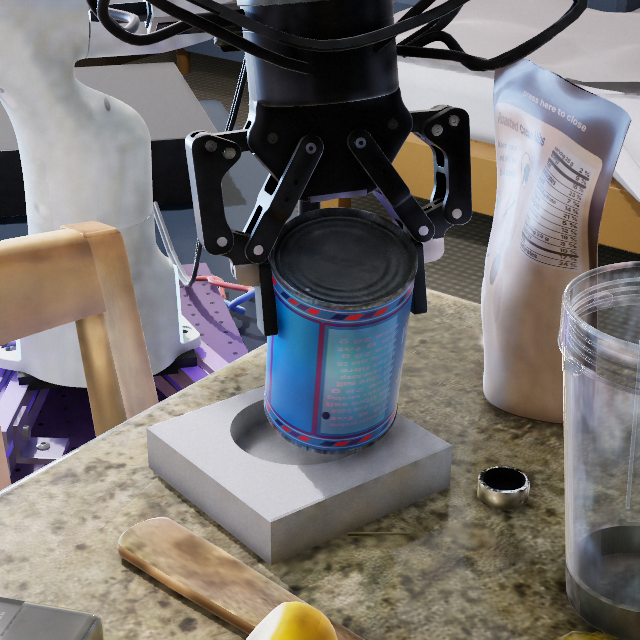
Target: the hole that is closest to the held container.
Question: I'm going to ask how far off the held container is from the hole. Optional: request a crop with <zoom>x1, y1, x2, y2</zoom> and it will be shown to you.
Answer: <zoom>140, 100, 520, 480</zoom>
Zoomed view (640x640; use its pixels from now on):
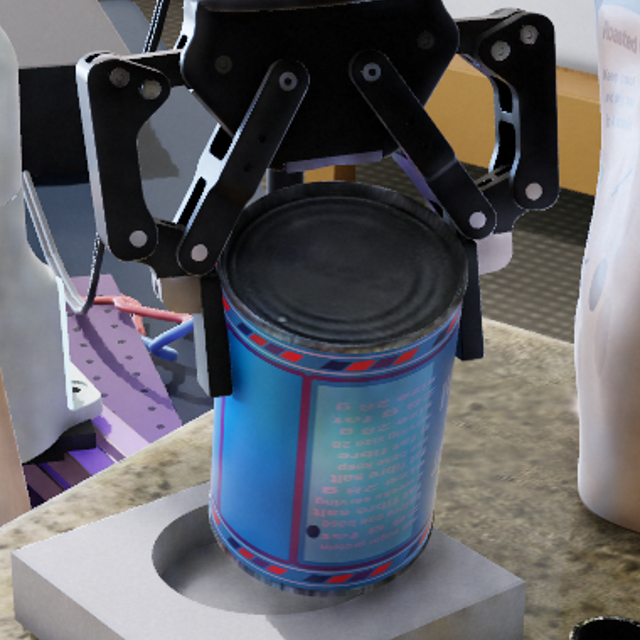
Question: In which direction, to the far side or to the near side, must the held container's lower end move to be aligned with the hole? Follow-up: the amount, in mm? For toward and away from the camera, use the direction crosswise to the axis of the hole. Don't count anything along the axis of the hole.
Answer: Near side, 4.6 mm
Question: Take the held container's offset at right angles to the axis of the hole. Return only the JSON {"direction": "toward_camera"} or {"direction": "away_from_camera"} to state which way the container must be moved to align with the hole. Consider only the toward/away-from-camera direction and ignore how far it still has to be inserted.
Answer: {"direction": "toward_camera"}
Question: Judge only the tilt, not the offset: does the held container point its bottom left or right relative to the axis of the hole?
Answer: Left
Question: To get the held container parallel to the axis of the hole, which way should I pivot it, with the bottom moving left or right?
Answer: Right
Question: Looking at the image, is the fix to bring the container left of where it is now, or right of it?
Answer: The fix is to bring it left.
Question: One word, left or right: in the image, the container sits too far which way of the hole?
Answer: right
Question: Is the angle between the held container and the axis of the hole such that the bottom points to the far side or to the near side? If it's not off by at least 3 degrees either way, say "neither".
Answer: Far side
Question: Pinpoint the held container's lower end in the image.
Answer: [321, 511]
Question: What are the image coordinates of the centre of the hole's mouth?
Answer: [271, 552]
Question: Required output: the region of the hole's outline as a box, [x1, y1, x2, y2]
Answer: [152, 494, 391, 614]
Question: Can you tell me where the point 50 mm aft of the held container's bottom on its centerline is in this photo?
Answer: [330, 405]
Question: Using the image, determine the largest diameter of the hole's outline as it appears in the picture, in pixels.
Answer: 239 px
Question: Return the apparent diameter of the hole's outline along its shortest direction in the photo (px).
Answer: 119 px
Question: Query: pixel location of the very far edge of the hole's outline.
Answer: [272, 494]
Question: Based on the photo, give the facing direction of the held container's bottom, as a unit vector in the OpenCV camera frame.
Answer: [-0.05, 0.71, 0.70]
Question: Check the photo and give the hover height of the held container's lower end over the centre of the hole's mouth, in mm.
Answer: 12.9 mm
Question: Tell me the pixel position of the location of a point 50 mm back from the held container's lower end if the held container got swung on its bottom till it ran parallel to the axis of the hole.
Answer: [321, 375]
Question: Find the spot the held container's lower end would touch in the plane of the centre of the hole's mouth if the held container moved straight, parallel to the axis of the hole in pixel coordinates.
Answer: [320, 545]
